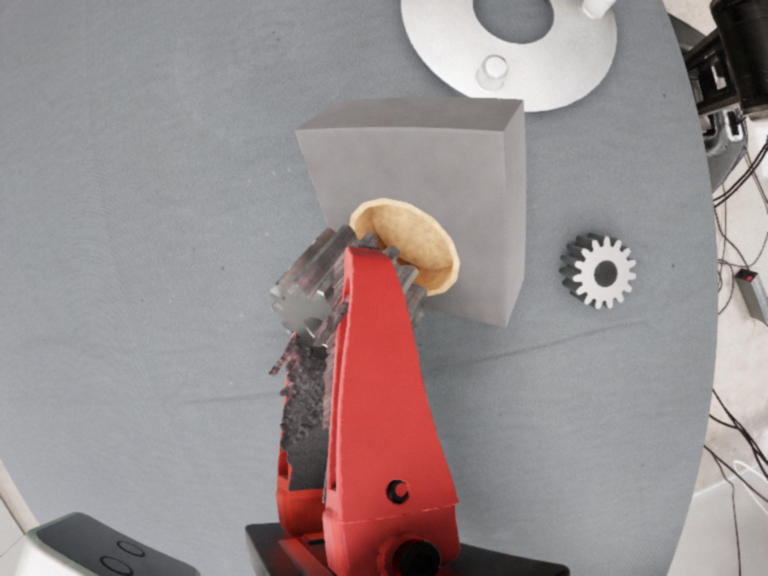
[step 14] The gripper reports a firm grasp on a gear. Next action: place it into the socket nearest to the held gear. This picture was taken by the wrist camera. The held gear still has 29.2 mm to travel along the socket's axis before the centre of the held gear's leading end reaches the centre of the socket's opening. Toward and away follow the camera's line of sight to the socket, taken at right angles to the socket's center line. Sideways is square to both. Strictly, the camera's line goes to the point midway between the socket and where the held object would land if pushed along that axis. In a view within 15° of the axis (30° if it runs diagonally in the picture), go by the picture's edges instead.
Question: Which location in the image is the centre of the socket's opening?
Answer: (401, 251)
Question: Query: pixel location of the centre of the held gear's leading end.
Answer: (369, 276)
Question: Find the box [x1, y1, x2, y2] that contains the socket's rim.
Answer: [354, 204, 453, 291]
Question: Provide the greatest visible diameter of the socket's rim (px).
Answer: 110 px
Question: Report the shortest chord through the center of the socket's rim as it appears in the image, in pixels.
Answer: 72 px
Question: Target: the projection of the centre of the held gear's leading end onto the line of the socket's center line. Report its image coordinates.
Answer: (364, 301)
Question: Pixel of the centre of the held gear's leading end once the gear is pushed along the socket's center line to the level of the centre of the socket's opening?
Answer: (408, 225)
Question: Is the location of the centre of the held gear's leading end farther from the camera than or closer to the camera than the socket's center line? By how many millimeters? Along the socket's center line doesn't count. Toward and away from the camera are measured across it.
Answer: closer, 14 mm
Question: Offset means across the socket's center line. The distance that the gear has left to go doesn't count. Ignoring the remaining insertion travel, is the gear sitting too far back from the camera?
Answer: No.
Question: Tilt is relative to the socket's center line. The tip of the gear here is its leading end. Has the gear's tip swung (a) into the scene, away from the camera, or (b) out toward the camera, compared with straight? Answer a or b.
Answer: b
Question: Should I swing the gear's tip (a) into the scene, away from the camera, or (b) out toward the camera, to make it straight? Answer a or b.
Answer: a
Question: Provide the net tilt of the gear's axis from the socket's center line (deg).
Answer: 2°
